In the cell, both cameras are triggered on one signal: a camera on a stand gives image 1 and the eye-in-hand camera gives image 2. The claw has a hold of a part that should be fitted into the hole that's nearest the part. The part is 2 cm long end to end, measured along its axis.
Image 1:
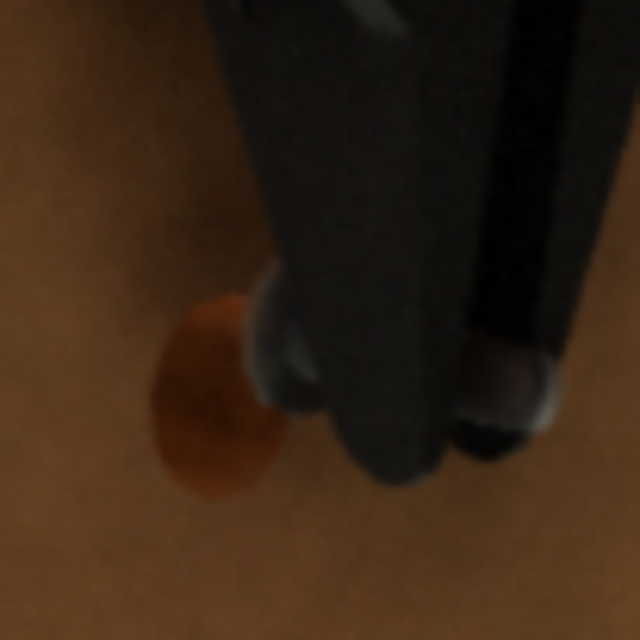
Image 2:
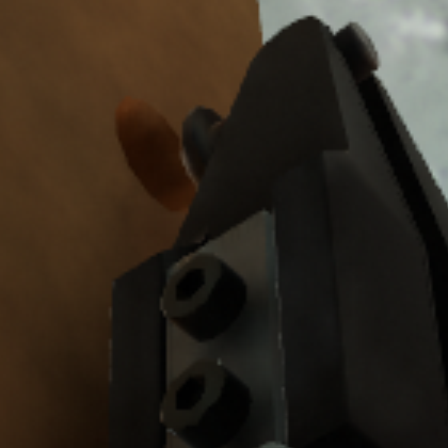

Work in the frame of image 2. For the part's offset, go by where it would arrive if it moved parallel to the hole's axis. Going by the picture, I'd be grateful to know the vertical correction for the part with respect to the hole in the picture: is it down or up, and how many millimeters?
Up, 3 mm

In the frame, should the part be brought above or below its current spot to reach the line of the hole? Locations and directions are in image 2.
Above

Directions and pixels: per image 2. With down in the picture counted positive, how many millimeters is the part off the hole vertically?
3 mm

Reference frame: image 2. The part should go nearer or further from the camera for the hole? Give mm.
Further, 4 mm.

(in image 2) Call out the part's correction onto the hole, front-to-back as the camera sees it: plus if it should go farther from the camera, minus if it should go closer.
+4 mm
